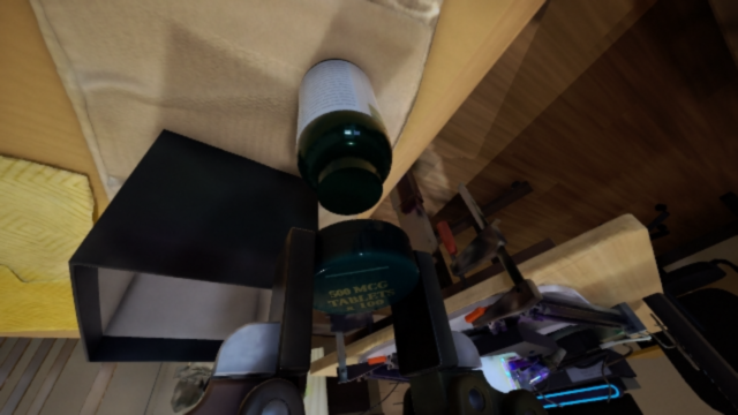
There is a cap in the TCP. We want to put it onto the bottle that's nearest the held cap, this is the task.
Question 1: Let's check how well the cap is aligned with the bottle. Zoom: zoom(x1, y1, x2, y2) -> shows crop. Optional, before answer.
zoom(240, 130, 490, 380)
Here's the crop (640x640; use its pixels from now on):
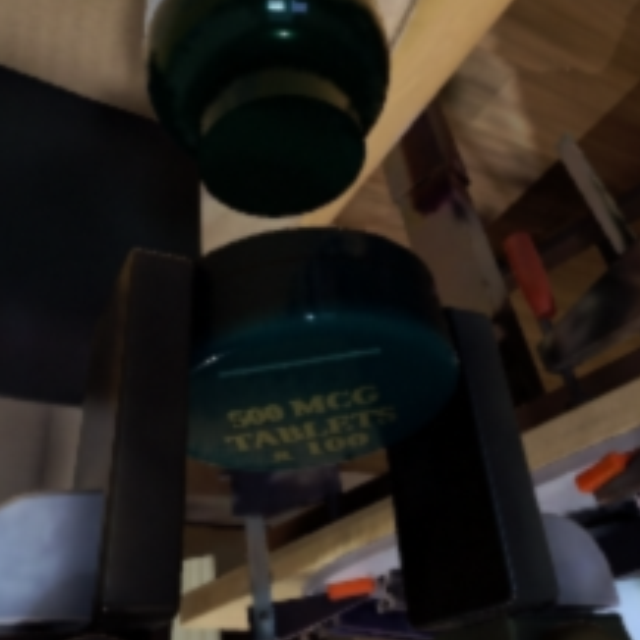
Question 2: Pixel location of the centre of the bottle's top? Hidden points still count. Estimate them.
(282, 161)
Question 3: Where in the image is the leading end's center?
(297, 317)
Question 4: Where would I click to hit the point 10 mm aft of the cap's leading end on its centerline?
(305, 381)
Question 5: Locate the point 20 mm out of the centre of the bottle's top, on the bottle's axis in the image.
(294, 248)
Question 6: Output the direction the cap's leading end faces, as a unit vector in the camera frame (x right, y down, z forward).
[-0.14, -0.72, 0.68]
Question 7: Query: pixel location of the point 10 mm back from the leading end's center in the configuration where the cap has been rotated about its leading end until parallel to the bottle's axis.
(305, 381)
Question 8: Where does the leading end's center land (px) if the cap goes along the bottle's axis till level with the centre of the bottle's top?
(275, 148)
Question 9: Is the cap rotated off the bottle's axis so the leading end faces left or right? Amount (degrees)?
left, 0.1°
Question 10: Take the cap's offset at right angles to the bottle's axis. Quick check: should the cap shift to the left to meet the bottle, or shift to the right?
It should shift to the right.
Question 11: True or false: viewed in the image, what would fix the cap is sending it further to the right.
True
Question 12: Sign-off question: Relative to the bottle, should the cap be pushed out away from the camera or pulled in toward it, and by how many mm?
Out away from the camera, 3.5 mm
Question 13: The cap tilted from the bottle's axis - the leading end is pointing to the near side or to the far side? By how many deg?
far side, 0.6°
